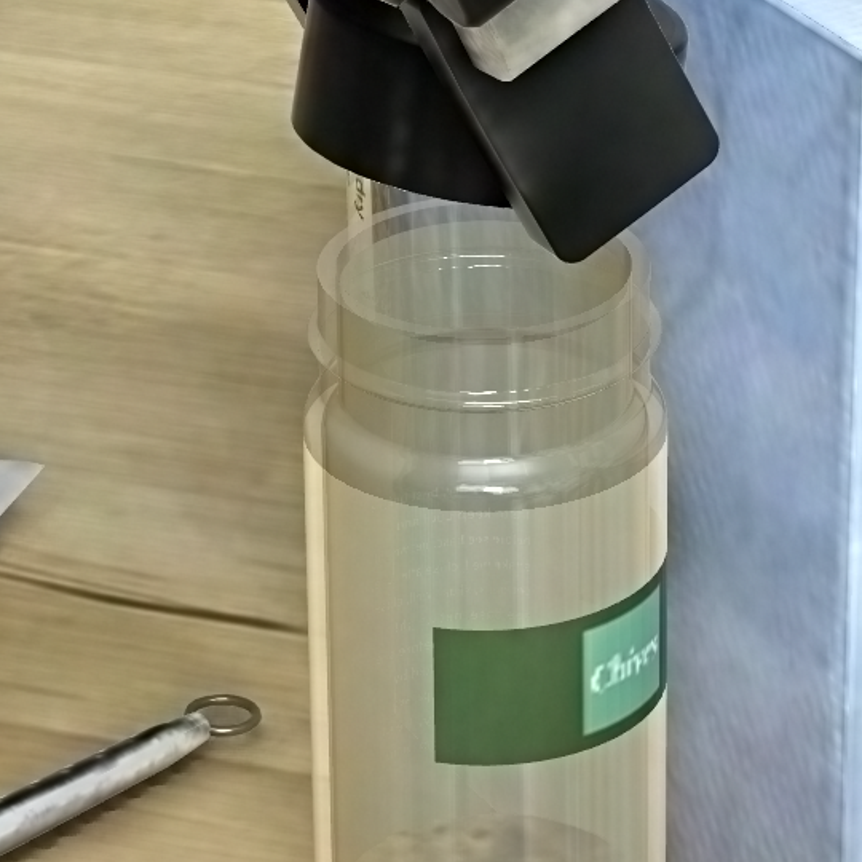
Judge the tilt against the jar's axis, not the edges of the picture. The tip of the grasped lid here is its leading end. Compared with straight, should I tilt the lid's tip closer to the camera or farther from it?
Farther from the camera.

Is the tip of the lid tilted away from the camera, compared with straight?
No

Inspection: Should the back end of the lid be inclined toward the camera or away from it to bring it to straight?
The back end should be inclined 5° toward the camera.

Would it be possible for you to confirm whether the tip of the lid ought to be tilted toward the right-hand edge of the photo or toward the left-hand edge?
It ought to be tilted toward the right-hand edge.

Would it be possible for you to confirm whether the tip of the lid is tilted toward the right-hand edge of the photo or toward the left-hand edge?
It is tilted toward the left-hand edge.

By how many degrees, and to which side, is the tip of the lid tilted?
8° to the left
